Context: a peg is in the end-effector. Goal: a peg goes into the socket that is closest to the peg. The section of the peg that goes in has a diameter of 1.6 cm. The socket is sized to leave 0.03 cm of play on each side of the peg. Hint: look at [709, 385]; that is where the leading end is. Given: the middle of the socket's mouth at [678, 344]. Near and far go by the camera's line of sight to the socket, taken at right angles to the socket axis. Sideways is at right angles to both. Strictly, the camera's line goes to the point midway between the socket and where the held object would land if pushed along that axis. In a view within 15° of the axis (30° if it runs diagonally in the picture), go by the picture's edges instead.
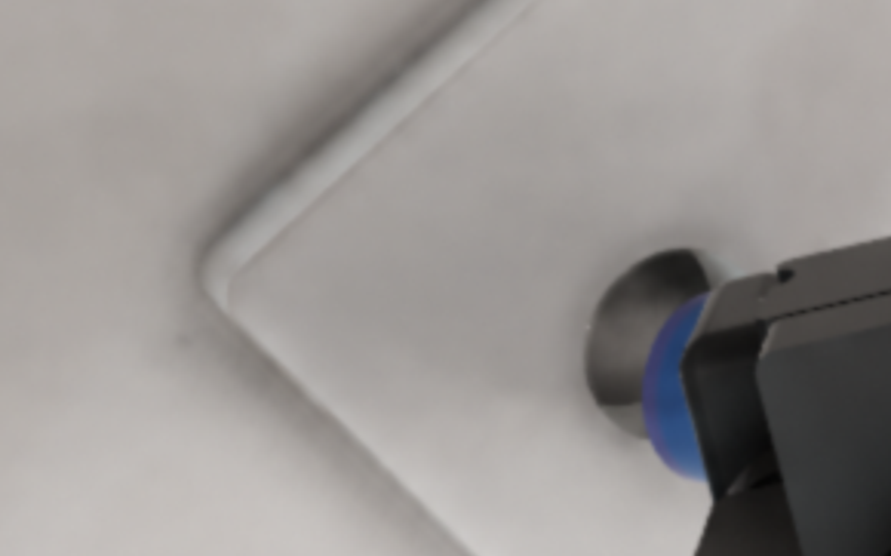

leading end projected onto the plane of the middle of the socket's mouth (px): [686, 371]
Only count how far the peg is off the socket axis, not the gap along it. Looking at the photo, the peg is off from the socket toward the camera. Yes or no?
No
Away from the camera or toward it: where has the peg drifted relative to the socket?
Away from it
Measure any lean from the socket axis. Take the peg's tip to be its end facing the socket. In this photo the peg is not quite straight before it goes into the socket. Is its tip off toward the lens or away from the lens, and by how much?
Toward the lens, 15°
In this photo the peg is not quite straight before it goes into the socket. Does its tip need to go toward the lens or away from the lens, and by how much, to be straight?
Away from the lens, 15°
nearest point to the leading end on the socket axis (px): [701, 358]
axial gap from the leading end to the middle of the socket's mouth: 6 mm
